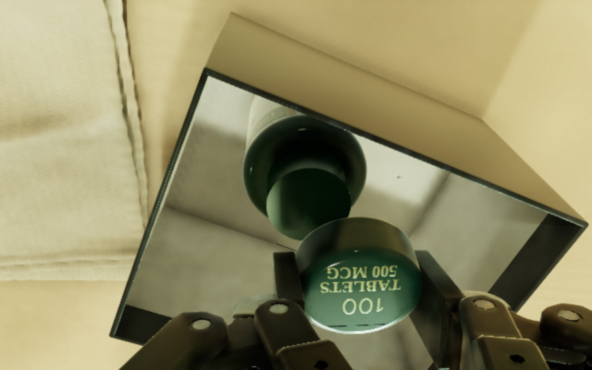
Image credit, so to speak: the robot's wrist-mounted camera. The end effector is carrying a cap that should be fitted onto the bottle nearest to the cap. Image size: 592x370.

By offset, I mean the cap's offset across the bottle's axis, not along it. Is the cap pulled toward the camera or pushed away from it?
pushed
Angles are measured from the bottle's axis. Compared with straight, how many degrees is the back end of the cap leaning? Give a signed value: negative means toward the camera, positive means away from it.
+9°
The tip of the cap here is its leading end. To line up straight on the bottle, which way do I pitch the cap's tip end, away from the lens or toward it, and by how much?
Away from the lens, 9°
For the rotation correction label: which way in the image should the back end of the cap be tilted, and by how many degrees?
Right, 3°
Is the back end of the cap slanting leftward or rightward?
It slants leftward.
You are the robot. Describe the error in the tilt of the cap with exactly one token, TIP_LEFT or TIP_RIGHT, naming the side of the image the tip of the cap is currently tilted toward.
TIP_RIGHT
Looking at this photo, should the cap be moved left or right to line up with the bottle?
It should be moved left.
